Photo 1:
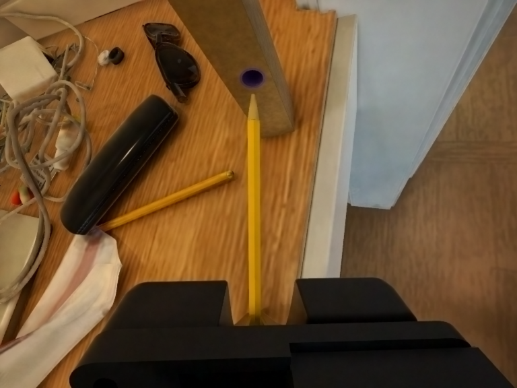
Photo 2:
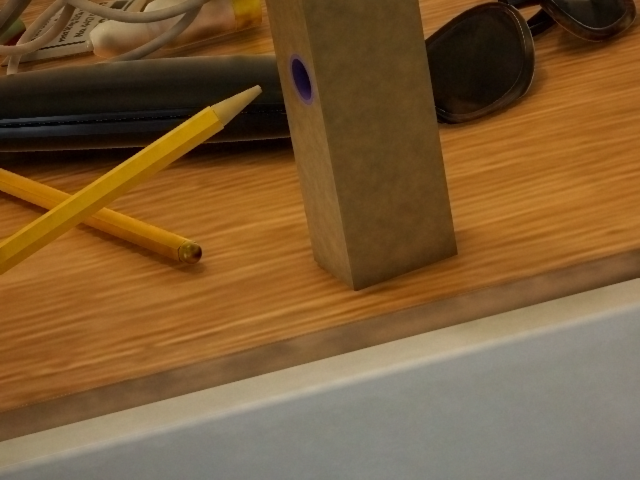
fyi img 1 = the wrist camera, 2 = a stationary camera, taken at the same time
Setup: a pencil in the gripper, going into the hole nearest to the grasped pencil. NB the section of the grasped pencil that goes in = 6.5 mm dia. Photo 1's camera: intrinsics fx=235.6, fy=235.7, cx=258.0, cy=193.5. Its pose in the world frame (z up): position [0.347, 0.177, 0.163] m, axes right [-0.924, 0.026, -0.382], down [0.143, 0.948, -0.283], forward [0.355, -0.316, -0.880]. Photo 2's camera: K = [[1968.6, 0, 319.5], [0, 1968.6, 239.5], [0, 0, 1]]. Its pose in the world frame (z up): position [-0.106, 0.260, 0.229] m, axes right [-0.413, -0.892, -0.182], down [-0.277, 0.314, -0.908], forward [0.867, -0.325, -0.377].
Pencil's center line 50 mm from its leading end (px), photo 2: (109, 186)
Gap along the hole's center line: 12.9 mm
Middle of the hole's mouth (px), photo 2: (301, 79)
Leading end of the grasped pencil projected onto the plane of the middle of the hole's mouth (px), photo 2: (301, 74)
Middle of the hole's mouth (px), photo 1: (252, 78)

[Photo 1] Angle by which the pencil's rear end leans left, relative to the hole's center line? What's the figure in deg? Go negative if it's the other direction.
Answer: 1

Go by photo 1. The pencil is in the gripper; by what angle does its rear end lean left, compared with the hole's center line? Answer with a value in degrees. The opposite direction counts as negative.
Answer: 1
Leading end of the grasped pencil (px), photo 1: (253, 94)
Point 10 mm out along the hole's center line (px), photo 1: (252, 92)
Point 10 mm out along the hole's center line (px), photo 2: (269, 89)
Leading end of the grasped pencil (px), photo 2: (260, 88)

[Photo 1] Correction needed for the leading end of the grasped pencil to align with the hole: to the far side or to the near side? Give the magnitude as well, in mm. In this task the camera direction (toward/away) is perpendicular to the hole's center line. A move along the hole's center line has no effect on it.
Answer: Far side, 1.8 mm

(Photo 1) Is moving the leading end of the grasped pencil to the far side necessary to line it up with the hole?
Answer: Yes

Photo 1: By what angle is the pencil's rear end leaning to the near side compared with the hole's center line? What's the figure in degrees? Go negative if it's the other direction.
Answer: -22

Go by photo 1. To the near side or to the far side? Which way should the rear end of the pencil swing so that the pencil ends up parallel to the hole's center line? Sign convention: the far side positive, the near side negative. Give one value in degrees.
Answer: -22
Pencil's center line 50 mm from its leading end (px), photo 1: (253, 184)
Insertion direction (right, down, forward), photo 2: [0.89, -0.31, 0.33]
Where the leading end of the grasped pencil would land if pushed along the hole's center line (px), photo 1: (252, 76)
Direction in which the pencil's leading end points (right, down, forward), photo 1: [-0.01, -1.00, -0.05]
